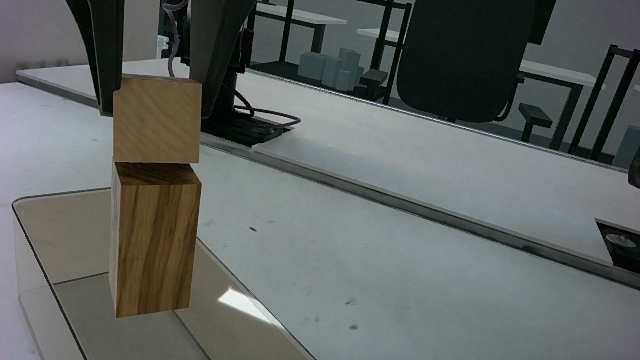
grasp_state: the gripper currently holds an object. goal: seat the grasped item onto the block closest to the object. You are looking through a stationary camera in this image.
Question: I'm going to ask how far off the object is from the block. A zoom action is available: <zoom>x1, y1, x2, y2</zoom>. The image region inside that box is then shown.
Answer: <zoom>70, 40, 240, 210</zoom>
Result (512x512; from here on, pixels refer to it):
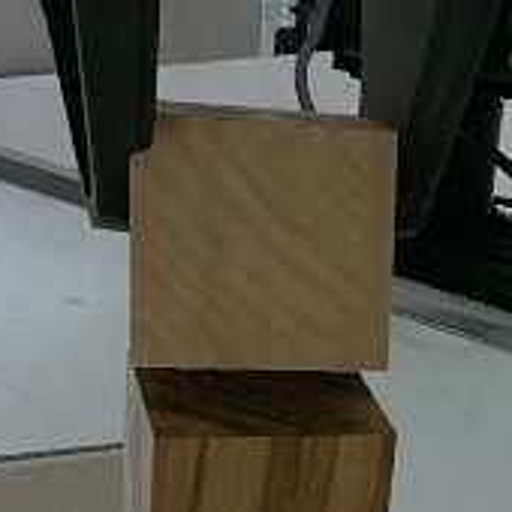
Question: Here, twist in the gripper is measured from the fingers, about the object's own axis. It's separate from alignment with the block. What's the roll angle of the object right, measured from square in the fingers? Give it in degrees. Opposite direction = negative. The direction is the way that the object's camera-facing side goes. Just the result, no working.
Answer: -9
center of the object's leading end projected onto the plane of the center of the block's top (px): (257, 386)
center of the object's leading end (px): (260, 345)
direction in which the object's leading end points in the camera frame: [-0.09, 0.97, 0.23]
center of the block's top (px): (259, 389)
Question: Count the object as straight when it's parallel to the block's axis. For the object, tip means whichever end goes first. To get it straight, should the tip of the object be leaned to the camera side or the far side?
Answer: Lean it 10° to the far side.
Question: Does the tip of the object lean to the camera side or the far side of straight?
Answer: It leans to the camera side, by 10°.
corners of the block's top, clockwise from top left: (125, 346), (347, 348), (400, 433), (152, 438)
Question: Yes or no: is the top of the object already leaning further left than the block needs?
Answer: yes
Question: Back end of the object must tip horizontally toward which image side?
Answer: Right
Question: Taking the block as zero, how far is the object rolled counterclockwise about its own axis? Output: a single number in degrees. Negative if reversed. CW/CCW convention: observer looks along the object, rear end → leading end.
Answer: -9
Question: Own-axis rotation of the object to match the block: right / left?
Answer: right
